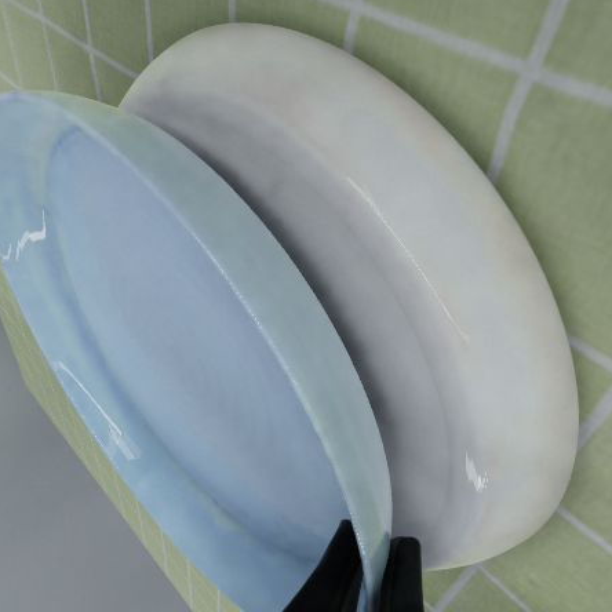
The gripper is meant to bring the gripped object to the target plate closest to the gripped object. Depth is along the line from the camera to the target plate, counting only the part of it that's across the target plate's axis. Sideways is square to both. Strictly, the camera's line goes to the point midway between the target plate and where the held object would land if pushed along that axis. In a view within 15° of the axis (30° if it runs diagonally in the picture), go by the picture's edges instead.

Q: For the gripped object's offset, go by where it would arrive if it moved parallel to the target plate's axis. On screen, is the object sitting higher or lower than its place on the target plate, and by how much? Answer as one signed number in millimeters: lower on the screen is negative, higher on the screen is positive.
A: +7 mm

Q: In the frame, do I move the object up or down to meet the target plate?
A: down

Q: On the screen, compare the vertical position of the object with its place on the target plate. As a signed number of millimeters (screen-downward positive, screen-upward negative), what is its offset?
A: -7 mm

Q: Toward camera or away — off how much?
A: 12 mm away from the camera.

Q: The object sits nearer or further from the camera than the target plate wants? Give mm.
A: Further, 12 mm.

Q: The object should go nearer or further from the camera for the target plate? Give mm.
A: Nearer, 12 mm.
